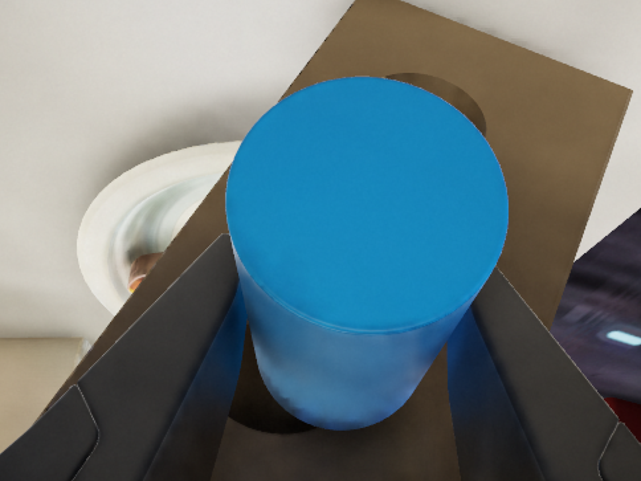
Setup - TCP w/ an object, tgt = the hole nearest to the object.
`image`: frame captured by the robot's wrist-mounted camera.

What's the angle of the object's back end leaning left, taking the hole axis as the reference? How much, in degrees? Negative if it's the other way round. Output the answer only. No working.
1.3

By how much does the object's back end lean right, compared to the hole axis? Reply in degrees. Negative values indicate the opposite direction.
-1.3

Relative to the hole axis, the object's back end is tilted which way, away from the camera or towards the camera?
Towards

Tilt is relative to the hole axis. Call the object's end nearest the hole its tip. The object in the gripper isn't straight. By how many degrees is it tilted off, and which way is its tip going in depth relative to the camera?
14.5°, tip away from the camera

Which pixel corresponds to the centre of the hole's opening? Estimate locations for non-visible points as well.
(284, 353)

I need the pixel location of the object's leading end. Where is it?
(341, 345)

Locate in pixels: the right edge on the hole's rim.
(369, 365)

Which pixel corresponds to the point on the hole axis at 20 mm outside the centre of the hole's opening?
(289, 292)

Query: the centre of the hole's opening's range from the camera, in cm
14.3 cm

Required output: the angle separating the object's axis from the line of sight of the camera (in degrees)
15.1 degrees

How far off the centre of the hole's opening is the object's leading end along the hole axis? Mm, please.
5.5 mm

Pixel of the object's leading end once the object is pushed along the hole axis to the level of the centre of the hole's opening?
(338, 360)

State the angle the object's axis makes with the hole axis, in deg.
14.5 degrees
